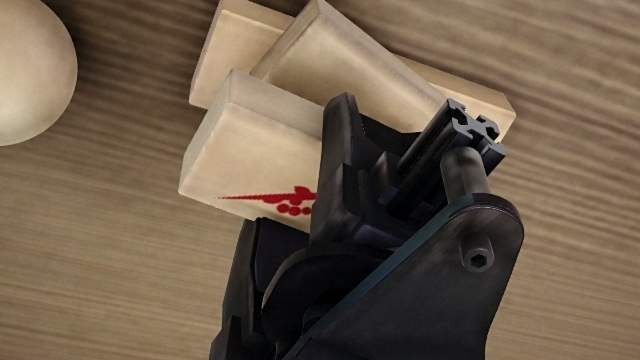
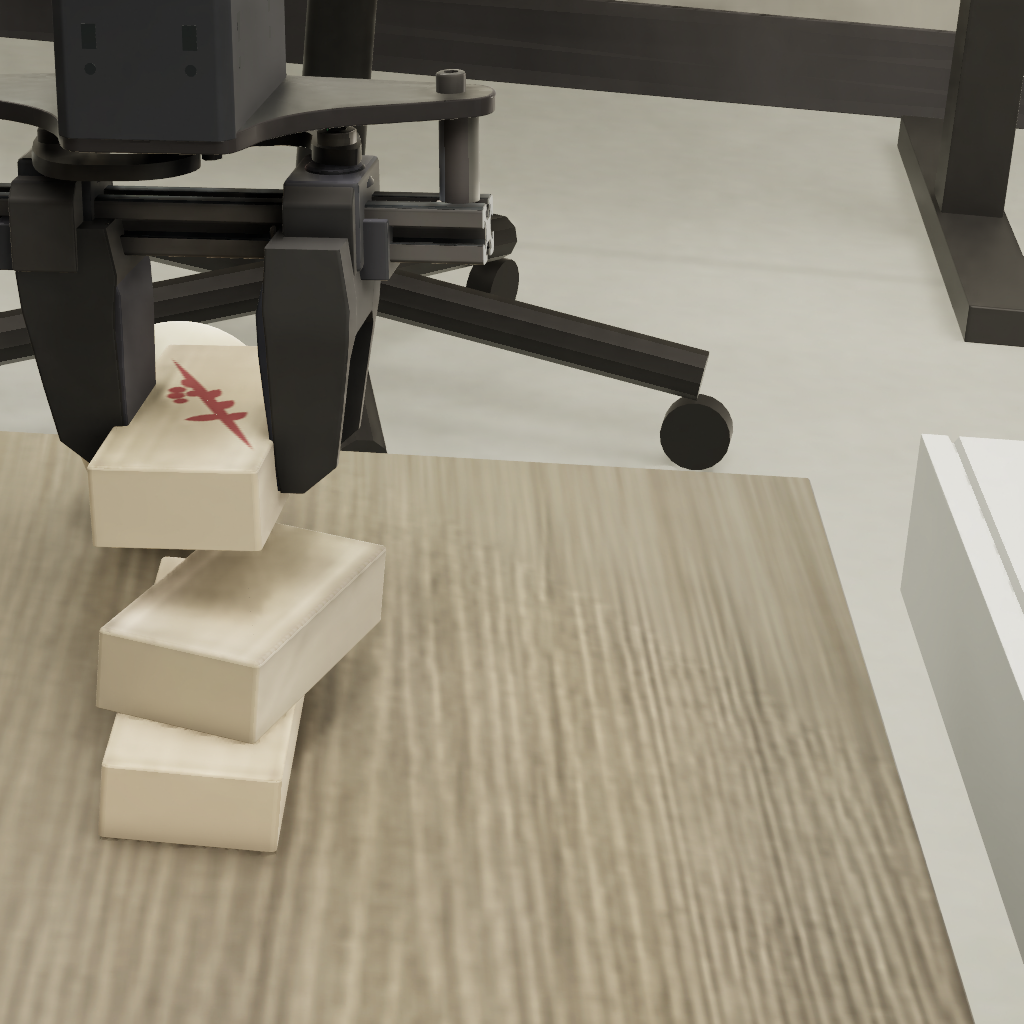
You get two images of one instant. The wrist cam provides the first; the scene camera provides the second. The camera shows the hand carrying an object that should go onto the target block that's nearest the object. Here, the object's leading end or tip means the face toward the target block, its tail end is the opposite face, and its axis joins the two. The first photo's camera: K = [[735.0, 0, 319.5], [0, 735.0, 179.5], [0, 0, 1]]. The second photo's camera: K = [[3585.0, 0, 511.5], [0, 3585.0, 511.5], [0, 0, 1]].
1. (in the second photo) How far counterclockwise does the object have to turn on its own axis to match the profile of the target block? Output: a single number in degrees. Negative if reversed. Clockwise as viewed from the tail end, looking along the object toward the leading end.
-11
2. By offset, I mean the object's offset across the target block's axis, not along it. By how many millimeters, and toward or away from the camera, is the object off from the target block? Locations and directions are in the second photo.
13.1 mm away from the camera.
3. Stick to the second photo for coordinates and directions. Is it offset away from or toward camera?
Away
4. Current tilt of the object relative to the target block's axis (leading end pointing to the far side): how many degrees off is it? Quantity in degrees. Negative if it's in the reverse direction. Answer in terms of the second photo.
0
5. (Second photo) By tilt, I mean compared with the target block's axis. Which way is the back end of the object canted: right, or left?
It's canted left.
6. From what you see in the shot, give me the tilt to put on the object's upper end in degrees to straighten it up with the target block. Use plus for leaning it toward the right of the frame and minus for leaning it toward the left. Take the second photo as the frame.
7°
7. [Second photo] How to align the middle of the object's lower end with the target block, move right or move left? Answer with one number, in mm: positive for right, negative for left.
+7.0
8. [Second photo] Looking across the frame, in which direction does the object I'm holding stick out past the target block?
To the left.
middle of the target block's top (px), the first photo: (370, 122)
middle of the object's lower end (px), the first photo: (319, 159)
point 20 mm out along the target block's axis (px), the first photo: (380, 162)
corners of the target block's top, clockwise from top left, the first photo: (319, 12), (487, 144), (412, 214), (245, 99)
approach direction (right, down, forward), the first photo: [-0.07, -0.55, 0.83]
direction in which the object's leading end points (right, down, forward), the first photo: [-0.04, -0.64, 0.77]
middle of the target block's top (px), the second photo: (247, 584)
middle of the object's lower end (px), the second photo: (214, 482)
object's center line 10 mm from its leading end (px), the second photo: (211, 428)
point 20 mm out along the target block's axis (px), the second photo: (255, 477)
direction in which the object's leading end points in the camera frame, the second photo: [0.03, 0.93, 0.38]
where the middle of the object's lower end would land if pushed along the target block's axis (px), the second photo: (209, 553)
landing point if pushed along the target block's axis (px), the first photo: (315, 132)
